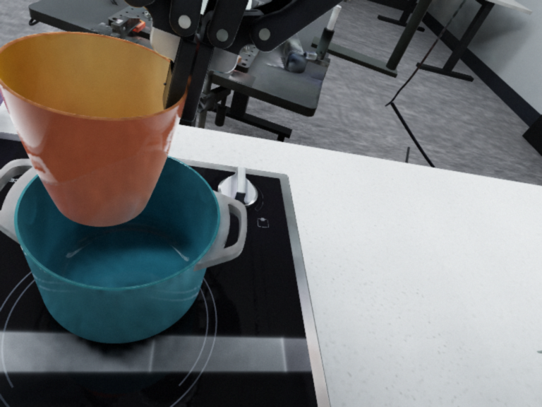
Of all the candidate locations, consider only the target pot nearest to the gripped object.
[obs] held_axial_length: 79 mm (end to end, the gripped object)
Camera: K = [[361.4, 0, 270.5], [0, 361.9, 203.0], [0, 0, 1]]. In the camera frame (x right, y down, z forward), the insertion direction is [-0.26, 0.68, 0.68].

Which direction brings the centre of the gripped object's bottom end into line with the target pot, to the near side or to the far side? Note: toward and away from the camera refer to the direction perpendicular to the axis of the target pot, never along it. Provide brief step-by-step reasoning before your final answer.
Leading end at (103, 196), target pot at (126, 206)
Gap along the axis ≈ 4.3 mm
Pushed straight in, it lands at (103, 201)
Its miss has a component of 6.0 px to the far side
Scale that way ≈ 1.21 px/mm
Offset = 6.0 / 1.21 = 5.0 mm
Answer: near side
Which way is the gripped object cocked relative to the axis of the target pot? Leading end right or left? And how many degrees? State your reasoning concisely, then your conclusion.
Leading end at (103, 196)
50 mm back along its center line: (100, 124)
If it were straight, that would be at (98, 126)
The difference has a component of 2.5 px right
At about 2.21 px/mm, that's 2.5 / 2.21 = 1.1 mm
Its top leans asin(1.1 / 50) = 1° that way, so its leading end points left
Answer: left, 1°
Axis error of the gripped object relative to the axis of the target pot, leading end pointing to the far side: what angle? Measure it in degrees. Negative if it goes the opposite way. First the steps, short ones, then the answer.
Leading end at (103, 196)
50 mm back along its center line: (100, 124)
If it were straight, that would be at (98, 126)
The difference has a component of 1.7 px to the far side
At about 1.19 px/mm, that's 1.7 / 1.19 = 1.4 mm
Its top leans asin(1.4 / 50) = 2° that way, so its leading end points to the near side
Answer: -2
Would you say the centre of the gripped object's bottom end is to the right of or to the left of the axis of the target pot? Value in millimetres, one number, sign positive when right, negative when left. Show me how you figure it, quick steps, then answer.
Leading end at (103, 196), target pot at (126, 206)
Gap along the axis ≈ 4.3 mm
Pushed straight in, it lands at (103, 201)
Its miss has a component of 22.6 px left
Scale that way ≈ 1.8 px/mm
Offset = 22.6 / 1.8 = 12.6 mm
Answer: -12.6
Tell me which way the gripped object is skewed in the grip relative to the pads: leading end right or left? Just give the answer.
right
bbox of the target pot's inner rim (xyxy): [17, 148, 217, 286]
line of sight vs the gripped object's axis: 46°
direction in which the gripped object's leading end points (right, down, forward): [-0.28, 0.71, 0.65]
